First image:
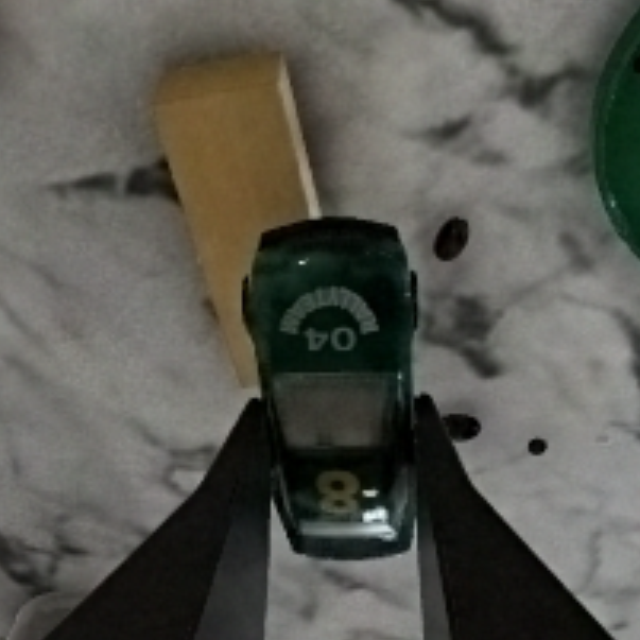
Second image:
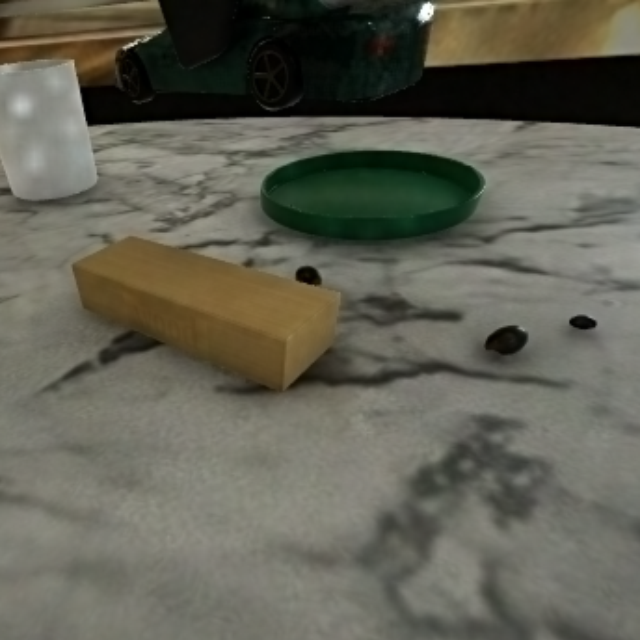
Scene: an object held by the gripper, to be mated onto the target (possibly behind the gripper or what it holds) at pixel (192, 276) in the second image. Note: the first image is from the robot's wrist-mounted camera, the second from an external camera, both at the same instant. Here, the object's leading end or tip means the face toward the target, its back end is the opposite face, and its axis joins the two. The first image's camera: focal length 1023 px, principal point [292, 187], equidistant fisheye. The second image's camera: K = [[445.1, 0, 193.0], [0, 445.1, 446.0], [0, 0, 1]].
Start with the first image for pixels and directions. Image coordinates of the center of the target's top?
[257, 252]

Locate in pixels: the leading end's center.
[338, 365]

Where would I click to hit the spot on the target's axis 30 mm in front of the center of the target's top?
[246, 349]

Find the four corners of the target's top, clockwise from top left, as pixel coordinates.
[146, 103], [279, 79], [351, 376], [239, 390]

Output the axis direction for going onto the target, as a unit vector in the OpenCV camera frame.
[0.04, -0.53, 0.84]

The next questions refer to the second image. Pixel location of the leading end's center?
[231, 95]

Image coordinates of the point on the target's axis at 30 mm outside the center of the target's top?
[181, 145]

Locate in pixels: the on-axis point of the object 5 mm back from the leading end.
[230, 66]

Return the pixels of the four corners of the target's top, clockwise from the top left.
[68, 264], [130, 233], [344, 292], [286, 341]

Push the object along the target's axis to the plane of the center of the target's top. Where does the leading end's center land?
[233, 254]

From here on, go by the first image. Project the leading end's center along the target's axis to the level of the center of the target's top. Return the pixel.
[339, 245]

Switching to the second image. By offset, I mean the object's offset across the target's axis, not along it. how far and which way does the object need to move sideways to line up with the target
12 mm left

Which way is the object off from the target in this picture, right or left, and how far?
Right, 12 mm

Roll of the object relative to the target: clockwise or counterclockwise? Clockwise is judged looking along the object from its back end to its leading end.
clockwise

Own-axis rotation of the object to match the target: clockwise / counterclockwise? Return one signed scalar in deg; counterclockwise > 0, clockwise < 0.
6

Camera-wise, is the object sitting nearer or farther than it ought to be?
farther

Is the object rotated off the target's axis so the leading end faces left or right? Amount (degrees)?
1° right

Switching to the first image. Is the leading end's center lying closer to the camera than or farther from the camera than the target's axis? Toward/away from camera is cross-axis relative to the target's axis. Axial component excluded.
closer

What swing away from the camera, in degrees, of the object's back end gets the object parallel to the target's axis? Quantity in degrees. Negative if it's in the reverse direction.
0
